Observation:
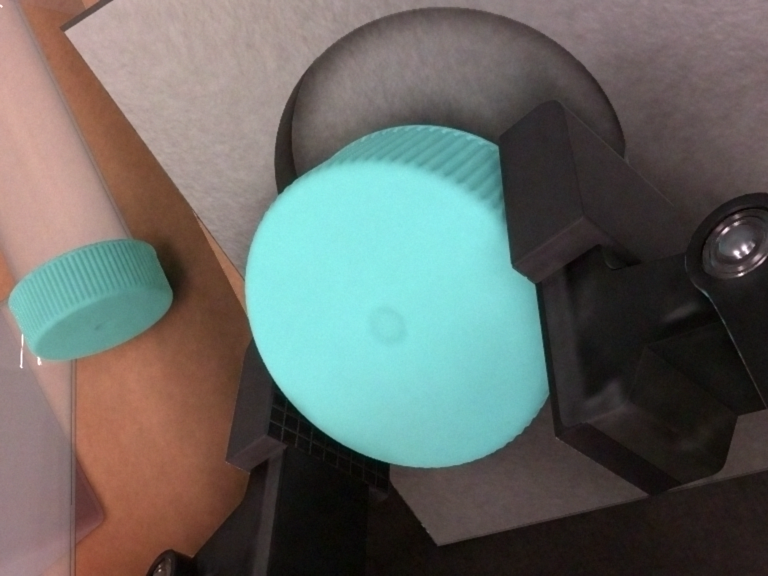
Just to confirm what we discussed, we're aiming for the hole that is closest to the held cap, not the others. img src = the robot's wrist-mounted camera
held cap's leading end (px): (430, 280)
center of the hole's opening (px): (445, 186)
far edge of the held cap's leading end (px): (396, 402)
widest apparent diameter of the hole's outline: 356 px
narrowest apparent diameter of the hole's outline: 319 px
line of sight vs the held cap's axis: 30°
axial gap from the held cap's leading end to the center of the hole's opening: 7.0 mm
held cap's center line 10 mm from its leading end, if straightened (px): (418, 333)
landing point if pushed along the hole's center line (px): (438, 247)
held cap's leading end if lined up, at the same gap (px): (437, 216)

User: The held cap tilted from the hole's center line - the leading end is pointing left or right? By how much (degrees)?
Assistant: right, 15°

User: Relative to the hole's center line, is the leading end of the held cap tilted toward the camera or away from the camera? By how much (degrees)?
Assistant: away, 7°

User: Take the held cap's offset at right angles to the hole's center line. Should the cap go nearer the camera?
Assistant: Yes
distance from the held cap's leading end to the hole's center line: 8.2 mm
